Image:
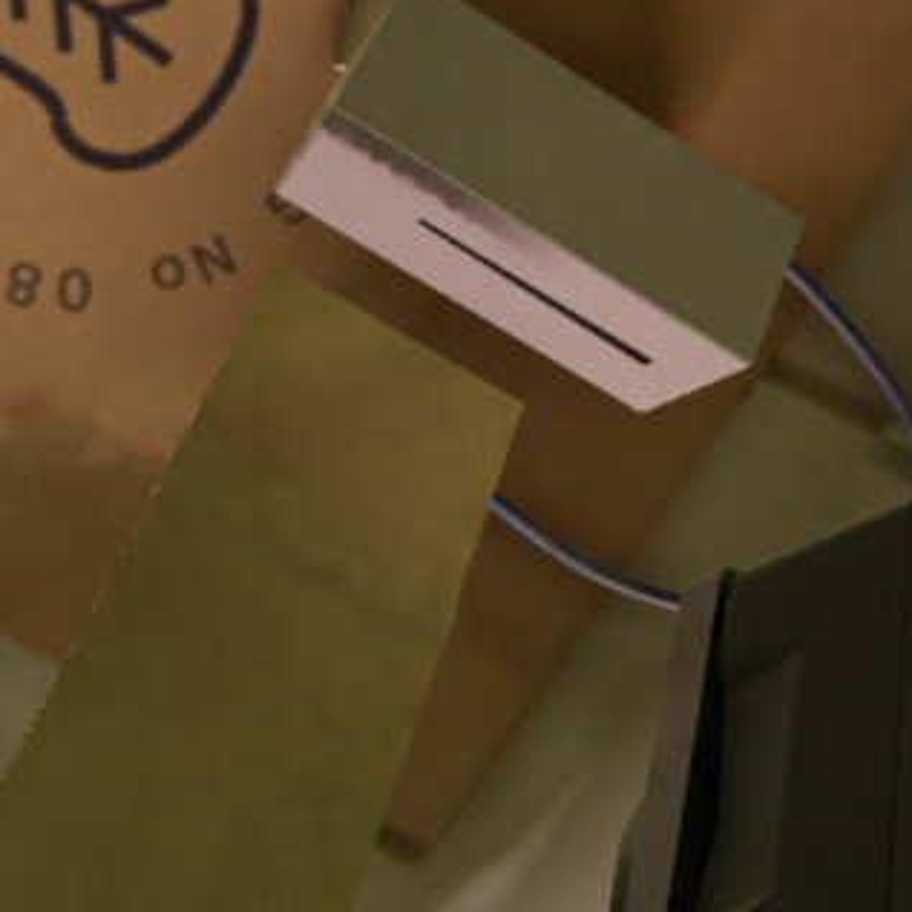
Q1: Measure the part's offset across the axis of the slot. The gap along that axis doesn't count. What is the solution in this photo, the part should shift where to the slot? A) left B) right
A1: B
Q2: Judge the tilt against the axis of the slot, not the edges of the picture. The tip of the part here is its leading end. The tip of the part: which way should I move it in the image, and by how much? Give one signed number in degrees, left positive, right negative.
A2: -4.0°
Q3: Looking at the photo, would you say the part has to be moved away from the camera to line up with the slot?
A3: Yes
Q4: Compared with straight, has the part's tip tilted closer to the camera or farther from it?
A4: Farther from the camera.
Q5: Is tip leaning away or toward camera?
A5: away
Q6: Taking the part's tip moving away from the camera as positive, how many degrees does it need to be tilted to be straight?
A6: -15.1°
